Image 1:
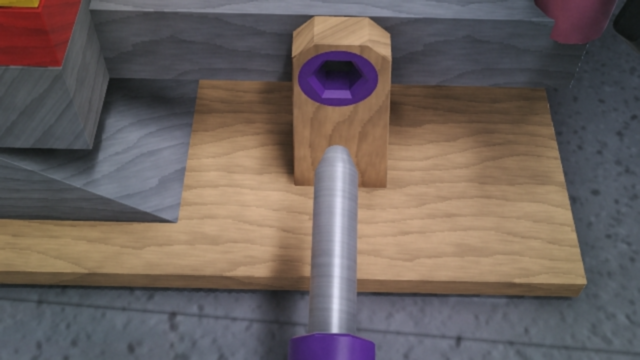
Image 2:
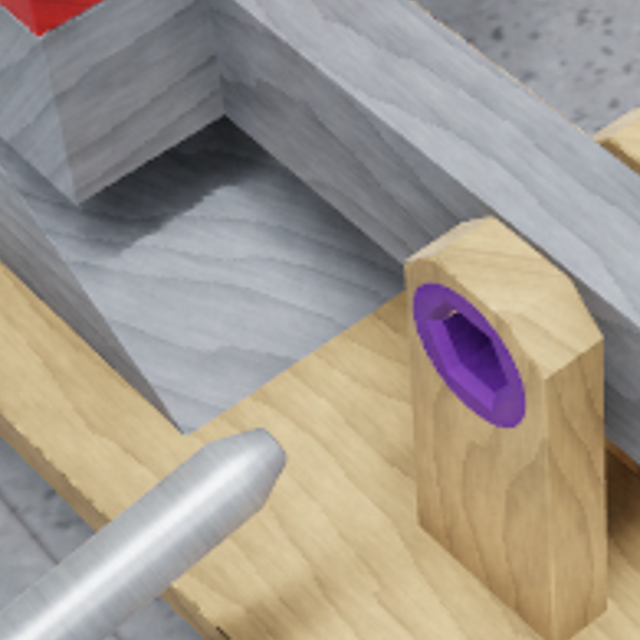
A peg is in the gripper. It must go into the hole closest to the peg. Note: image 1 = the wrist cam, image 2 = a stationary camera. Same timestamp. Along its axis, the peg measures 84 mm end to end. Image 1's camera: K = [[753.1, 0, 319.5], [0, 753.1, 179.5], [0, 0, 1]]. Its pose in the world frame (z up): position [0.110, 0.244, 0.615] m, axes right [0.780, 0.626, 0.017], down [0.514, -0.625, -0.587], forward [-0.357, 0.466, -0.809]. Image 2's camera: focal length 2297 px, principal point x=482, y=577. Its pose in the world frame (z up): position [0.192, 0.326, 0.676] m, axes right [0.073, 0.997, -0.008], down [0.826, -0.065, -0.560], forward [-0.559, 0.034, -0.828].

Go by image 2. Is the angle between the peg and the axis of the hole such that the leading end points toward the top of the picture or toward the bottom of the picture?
Up

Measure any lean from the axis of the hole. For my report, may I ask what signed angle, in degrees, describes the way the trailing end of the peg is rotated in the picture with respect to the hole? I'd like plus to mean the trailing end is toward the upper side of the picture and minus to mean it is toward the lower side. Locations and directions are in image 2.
-5°

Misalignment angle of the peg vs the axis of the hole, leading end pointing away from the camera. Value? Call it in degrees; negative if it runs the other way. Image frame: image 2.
-9

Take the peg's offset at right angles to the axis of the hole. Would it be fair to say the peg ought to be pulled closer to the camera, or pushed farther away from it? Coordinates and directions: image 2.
pushed
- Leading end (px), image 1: x=337, y=149
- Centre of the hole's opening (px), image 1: x=338, y=79
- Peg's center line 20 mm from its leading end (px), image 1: x=334, y=250
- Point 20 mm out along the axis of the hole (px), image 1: x=337, y=153
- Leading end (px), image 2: x=274, y=443
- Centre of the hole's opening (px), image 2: x=470, y=355
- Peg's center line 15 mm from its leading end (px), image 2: x=151, y=544
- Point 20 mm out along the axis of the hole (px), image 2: x=316, y=463
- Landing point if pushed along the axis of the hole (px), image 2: x=467, y=310
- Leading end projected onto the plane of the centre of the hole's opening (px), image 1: x=337, y=56
